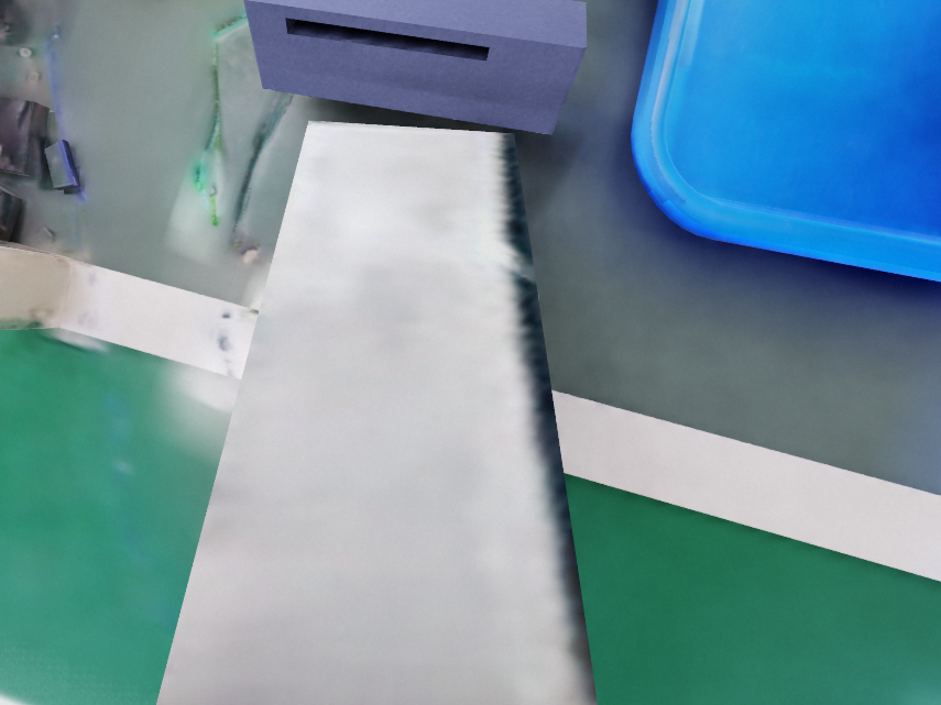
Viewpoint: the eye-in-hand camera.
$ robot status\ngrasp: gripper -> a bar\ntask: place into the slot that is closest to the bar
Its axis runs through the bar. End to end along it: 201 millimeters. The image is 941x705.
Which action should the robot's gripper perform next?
Tilt the bar's rear end 8° left and 4° to the far side, pivoting on its leading end. Shift the bar 21 mm left and 14 mm to the near side. Then slide it straight in.
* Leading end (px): (410, 132)
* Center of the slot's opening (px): (385, 40)
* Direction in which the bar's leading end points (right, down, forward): [0.07, -0.84, 0.54]
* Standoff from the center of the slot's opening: 26 mm
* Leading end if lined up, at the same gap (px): (368, 78)
